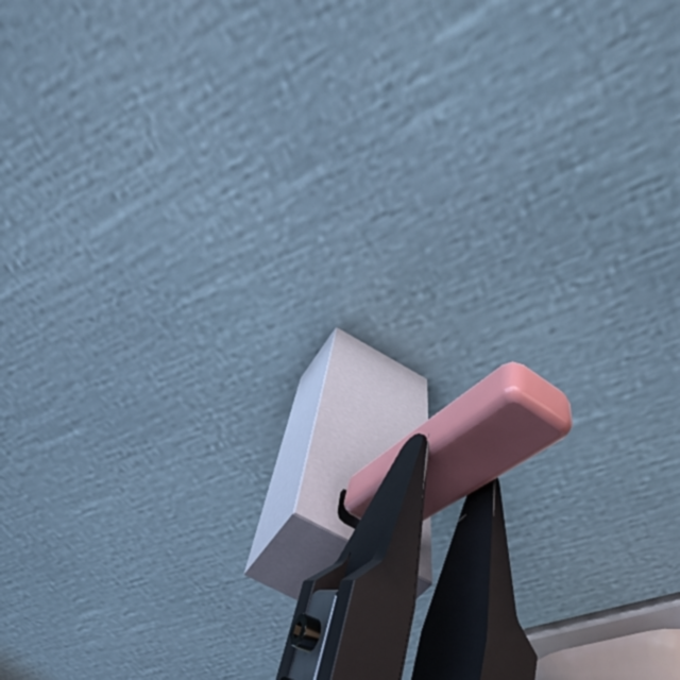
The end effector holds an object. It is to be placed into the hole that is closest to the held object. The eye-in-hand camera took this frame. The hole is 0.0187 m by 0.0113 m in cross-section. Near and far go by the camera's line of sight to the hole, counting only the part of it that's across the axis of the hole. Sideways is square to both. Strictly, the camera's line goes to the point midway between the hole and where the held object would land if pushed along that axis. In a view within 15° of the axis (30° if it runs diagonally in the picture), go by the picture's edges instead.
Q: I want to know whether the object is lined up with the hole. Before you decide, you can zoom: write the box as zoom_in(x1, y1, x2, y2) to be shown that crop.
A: zoom_in(210, 290, 500, 580)
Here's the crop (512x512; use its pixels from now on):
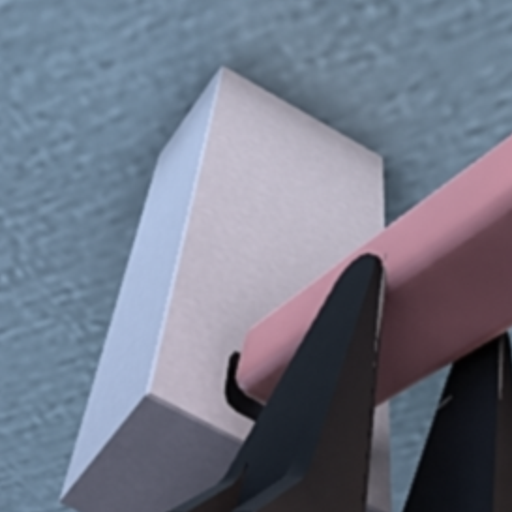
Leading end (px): (279, 387)
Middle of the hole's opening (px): (284, 404)
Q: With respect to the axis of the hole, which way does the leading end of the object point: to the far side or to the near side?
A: Far side
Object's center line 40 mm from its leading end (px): (479, 255)
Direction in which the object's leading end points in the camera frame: [-0.55, 0.55, 0.63]
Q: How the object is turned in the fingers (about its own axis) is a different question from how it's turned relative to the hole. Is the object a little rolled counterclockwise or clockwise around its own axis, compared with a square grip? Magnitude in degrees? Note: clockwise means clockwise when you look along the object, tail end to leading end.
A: Clockwise, 5 degrees
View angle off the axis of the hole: 51 degrees
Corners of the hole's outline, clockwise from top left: (231, 345), (341, 403), (339, 464), (222, 404)
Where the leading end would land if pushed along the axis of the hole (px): (273, 394)
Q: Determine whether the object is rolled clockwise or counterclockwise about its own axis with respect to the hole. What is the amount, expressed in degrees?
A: Counterclockwise, 2 degrees
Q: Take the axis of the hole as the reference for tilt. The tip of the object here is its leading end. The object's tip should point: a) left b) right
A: b
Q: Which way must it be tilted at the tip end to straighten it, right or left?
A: right
